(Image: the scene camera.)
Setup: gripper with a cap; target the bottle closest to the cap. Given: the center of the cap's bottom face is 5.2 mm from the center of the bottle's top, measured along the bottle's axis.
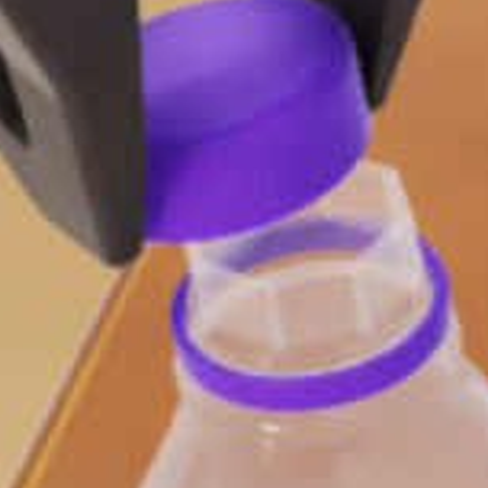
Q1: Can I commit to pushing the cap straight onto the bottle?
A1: Not yet. Tilt the cap's tail end 5° right and 3° closer to the camera, pivoting on its bottom. Shift the cap 6 mm right and 5 mm closer to the camera. Then slide it straight on.

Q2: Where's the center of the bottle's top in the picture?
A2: [294, 217]

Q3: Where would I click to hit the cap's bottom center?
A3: [228, 159]

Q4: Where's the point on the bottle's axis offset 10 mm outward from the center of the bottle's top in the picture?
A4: [280, 134]

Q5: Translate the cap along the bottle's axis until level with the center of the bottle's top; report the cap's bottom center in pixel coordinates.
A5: [236, 201]
